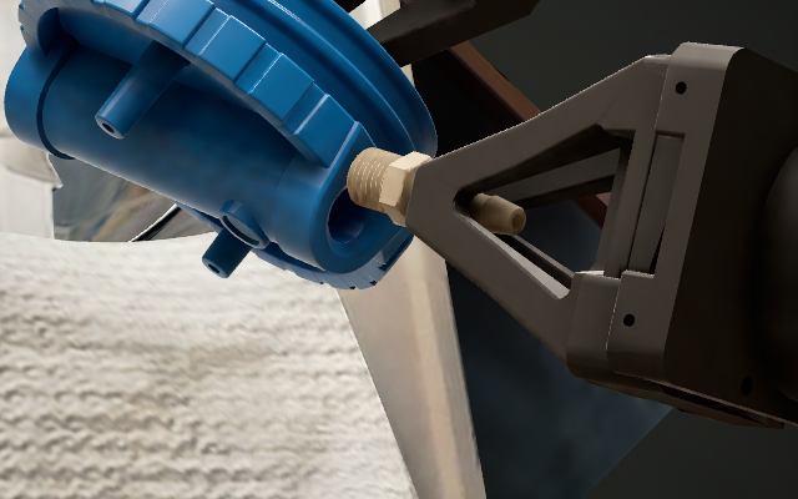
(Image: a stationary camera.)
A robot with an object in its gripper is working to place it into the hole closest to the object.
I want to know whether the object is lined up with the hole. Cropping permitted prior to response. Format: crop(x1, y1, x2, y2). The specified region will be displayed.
crop(220, 0, 540, 320)
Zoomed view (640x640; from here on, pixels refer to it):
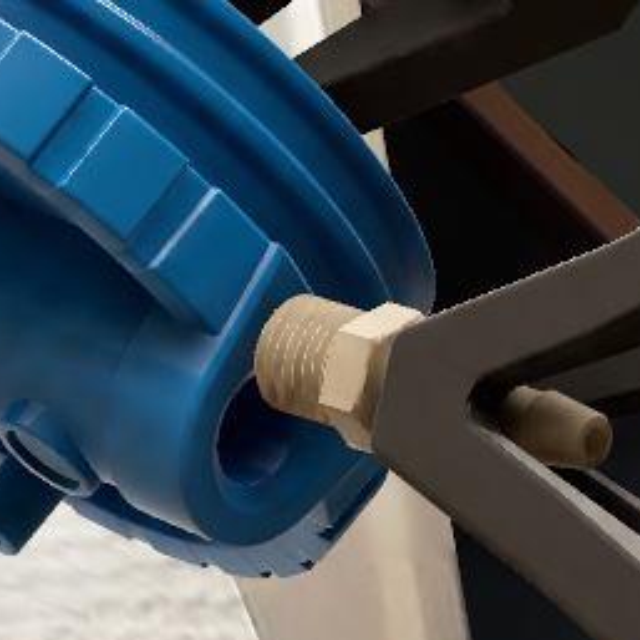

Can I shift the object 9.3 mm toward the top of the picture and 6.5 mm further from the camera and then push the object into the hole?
Not yet. That move goes the wrong way. Swing the object's back end 3.8° toward the bottom of the picture, pivoting on its leading end. Shift the object 9.3 mm toward the bottom of the picture and 6.5 mm further from the camera. Then slide it straight in.

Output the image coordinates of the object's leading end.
(291, 351)

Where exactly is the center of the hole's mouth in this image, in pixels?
(272, 432)

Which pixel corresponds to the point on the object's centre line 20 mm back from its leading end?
(425, 391)

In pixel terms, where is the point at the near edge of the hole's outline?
(226, 414)

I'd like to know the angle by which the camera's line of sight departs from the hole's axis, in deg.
50.2°

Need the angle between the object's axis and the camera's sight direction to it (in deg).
50.2°

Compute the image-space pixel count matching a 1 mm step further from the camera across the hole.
5.6

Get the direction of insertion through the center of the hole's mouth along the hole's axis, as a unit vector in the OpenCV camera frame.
[-0.72, -0.30, 0.63]

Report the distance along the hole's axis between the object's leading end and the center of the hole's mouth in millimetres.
3.6 mm

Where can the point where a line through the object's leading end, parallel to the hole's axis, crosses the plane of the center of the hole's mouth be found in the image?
(268, 342)

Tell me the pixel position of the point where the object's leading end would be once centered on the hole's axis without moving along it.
(294, 441)

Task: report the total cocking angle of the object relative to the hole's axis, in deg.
3.8°
